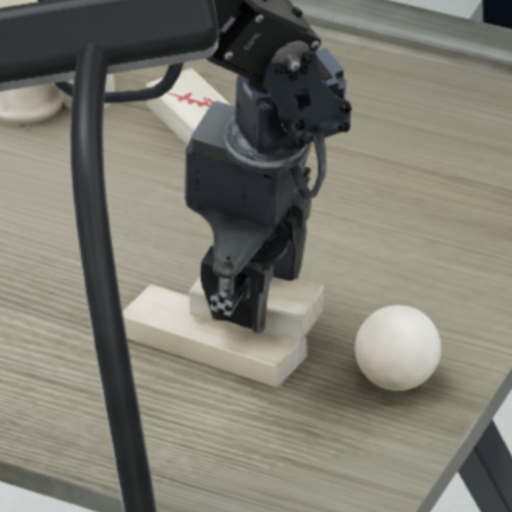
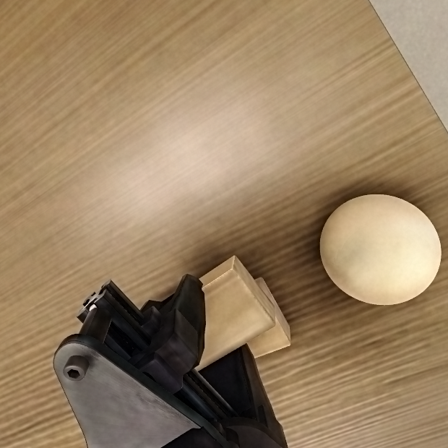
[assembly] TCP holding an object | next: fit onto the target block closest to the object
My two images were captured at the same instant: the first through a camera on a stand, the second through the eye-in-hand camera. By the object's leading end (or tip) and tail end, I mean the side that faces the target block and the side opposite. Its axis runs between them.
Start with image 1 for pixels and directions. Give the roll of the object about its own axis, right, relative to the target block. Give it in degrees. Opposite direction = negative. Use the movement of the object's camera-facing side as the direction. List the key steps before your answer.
Across its leading end, its midline runs from [200, 298] to [313, 325]
Matched to the target block, that would run from [204, 293] to [309, 330]
So it's rolled about 8° right
=> 8
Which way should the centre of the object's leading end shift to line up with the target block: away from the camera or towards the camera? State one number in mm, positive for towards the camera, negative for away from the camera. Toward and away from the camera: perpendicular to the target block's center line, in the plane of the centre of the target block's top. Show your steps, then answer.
Image 1: leading end at [256, 312], target block at [212, 324]
Image 2: leading end at [201, 314], target block at [189, 351]
Let g be the gap along the axis, d the offset away from image 1's camera, and s the offset to the right in image 1
s ≈ 22.3 mm
In image 1 it looks 4.4 mm out along the axis: 0.8 g + 0.6 d - 0.01 s = 4.4
In image 2 it looks -0.1 mm across the axis (right is positive): -0.98 d + 0.2 s = -0.1
Solving: g = 2.3 mm, d = 4.7 mm
=> 4.7
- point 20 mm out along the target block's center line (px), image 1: [209, 291]
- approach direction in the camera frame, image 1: [0.07, 0.80, 0.59]
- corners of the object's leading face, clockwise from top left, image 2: [132, 322], [235, 254], [275, 306], [171, 369]
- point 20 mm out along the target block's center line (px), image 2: [180, 383]
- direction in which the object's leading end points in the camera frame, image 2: [0.15, -0.21, 0.97]
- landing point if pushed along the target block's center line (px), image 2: [202, 312]
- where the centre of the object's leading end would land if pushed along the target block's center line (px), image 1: [256, 315]
